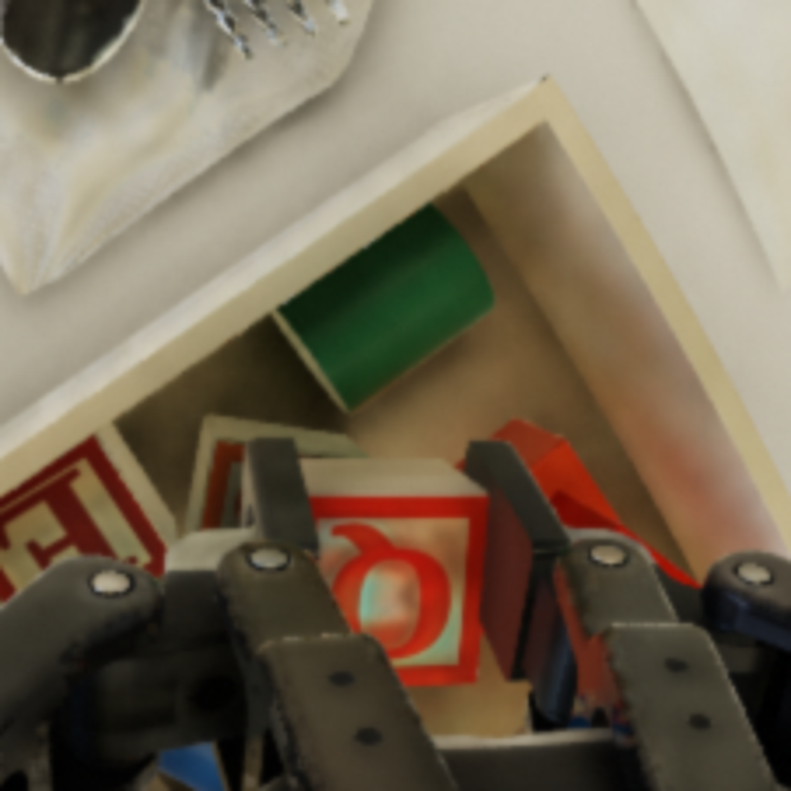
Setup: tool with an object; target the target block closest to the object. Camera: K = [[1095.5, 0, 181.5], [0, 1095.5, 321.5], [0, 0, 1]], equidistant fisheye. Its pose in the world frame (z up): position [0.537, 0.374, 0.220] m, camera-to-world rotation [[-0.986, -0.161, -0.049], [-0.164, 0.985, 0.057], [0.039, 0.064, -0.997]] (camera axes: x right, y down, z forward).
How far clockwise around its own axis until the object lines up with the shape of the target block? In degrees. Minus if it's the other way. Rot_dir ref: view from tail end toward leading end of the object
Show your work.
Across its leading end, its midline runs from (268, 543) to (439, 542)
Matched to the target block, that would run from (269, 531) to (437, 554)
So it's rolled about 8° anticlockwise
Final answer: 8
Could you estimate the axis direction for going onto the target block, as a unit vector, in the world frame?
[0.00, 0.00, -1.00]
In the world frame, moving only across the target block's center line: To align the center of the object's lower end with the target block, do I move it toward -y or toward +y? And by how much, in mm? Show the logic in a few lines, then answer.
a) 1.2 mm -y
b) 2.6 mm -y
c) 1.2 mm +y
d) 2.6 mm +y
Move to the right ≈ -11.7 mm, along [-0.99, -0.16, 0.00]
Move toward the bottom of the picture ≈ -0.7 mm, along [-0.16, 0.99, 0.00]
y: -11.7 × -0.16 + -0.7 × 0.99 = 1.2 mm
Final answer: c
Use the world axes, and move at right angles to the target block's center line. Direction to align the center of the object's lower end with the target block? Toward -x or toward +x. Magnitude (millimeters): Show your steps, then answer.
Move to the right ≈ -11.7 mm, along [-0.99, -0.16, 0.00]
Move toward the bottom of the picture ≈ -0.7 mm, along [-0.16, 0.99, 0.00]
x: -11.7 × -0.99 + -0.7 × -0.16 = 11.7 mm
Final answer: +x, 11.7 mm
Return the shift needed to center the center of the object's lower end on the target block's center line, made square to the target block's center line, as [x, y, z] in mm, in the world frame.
[11.7, 1.3, 0.0]
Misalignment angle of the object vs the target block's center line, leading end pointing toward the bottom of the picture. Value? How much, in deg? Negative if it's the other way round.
1
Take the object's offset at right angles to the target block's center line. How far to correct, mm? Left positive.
11.7 mm
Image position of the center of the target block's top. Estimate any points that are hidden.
(283, 533)
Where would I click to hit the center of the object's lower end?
(355, 543)
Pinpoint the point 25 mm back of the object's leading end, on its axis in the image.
(383, 585)
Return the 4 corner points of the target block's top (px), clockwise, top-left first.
(213, 437), (381, 462), (349, 622), (185, 601)
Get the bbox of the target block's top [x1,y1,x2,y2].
[185, 437, 381, 622]
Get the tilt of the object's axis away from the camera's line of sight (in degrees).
18°
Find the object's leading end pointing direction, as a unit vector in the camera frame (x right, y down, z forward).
[-0.02, -0.05, 1.00]
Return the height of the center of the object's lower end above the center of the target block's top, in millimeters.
6.0 mm
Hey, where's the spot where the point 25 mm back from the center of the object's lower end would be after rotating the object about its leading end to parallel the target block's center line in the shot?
(387, 586)
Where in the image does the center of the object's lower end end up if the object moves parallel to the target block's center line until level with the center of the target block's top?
(348, 534)
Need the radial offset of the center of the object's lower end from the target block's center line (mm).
11.7 mm
